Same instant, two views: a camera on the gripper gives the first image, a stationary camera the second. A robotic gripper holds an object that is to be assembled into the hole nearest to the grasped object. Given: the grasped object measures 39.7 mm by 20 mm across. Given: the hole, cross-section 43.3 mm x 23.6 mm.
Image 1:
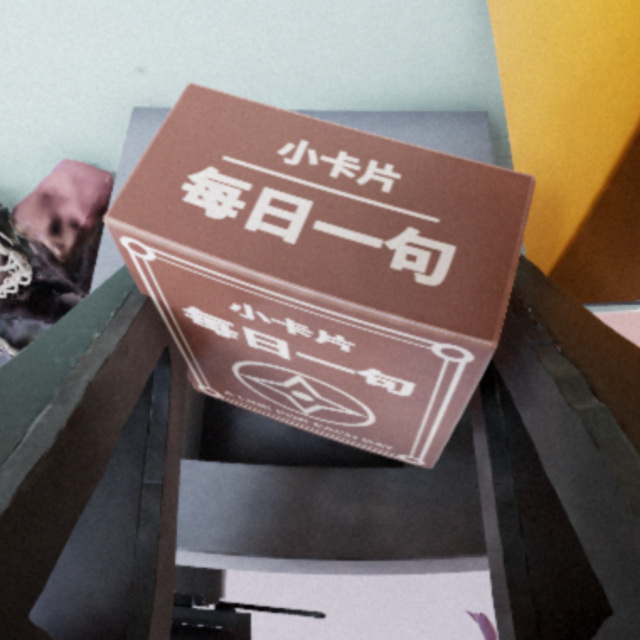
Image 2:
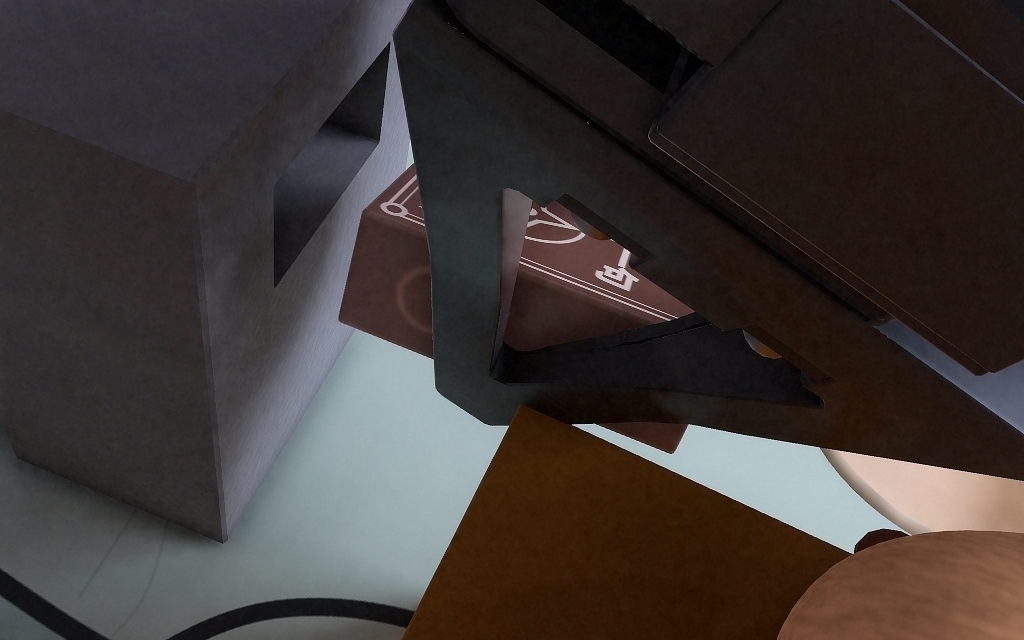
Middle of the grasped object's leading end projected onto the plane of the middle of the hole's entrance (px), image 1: x=332, y=403
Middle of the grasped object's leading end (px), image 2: x=395, y=218
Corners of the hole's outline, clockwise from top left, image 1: x=180, y=338, x=411, y=345, x=415, y=467, x=165, y=457
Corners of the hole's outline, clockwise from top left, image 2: x=391, y=39, x=379, y=142, x=273, y=289, x=273, y=185
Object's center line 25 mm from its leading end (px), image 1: x=327, y=319
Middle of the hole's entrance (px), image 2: x=334, y=160
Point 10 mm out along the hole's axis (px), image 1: x=287, y=387
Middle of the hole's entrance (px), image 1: x=291, y=404
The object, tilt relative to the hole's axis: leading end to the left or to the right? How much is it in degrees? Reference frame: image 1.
0°
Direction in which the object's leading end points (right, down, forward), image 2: [-0.93, -0.37, 0.07]
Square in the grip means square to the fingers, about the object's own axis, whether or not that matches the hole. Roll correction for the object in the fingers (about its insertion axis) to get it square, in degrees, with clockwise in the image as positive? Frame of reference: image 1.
-21°
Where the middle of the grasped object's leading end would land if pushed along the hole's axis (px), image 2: x=314, y=187
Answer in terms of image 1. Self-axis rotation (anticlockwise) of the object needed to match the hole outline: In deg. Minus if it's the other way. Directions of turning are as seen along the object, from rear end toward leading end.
18
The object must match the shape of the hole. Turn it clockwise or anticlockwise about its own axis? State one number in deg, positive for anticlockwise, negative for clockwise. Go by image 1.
18
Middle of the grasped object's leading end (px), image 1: x=331, y=378
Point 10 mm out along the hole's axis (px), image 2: x=388, y=181
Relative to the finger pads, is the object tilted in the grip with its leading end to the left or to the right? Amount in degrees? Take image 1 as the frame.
0°
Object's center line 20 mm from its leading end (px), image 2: x=507, y=262
